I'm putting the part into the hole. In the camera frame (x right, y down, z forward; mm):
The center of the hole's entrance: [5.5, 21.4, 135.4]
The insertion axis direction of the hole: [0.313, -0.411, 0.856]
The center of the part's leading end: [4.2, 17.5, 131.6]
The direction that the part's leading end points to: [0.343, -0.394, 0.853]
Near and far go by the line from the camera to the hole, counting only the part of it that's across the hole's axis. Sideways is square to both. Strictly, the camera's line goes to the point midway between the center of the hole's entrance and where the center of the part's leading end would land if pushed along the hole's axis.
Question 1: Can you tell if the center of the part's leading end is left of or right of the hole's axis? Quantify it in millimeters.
2.5 mm left
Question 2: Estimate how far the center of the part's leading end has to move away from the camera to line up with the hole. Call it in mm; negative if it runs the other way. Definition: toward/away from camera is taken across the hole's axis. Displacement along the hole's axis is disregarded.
4.5
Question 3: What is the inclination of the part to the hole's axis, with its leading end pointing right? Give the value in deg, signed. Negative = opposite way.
2.0
